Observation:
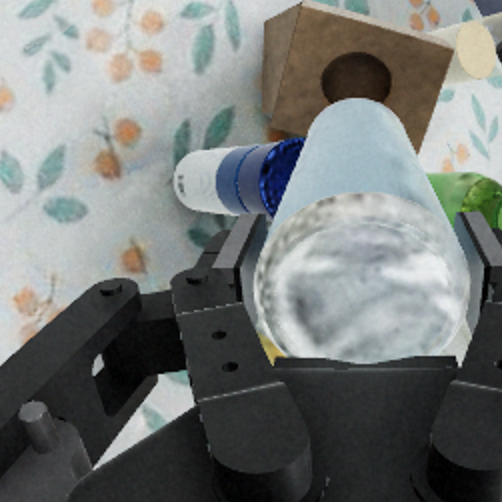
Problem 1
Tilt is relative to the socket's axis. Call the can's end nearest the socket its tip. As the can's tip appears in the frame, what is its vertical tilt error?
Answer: Tip tilted down
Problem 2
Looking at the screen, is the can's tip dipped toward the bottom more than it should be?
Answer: Yes
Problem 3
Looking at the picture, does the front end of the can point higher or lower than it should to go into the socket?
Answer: lower
